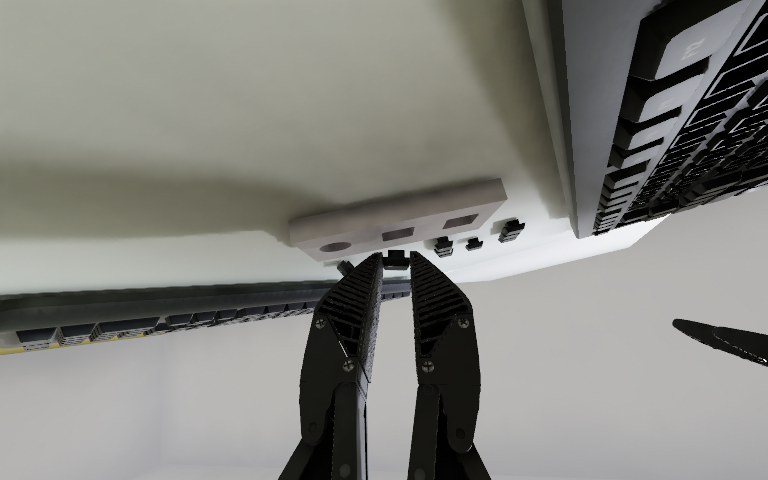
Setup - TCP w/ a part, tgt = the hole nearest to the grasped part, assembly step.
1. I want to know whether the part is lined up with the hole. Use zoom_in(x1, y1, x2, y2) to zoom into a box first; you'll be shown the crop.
zoom_in(350, 180, 450, 280)
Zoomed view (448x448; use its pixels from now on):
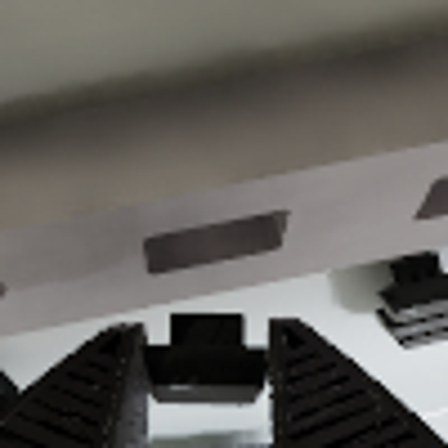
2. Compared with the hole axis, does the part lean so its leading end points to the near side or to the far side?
Far side
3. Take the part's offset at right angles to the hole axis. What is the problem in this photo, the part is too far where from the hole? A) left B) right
A
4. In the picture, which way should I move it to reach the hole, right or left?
right
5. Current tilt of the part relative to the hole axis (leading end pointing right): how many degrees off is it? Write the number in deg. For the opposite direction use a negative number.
13
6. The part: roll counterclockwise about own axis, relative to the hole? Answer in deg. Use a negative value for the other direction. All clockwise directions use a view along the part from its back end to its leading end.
-1
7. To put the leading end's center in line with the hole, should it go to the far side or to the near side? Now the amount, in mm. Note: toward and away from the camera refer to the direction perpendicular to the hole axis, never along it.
Unclear from this view: somewhere between 4.0 mm to the near side and 6.0 mm to the far side. A closer look or another angle would help.
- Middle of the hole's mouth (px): [215, 244]
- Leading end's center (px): [207, 322]
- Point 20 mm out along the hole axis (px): [247, 384]
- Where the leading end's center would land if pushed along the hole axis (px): [191, 252]
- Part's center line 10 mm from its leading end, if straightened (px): [222, 393]
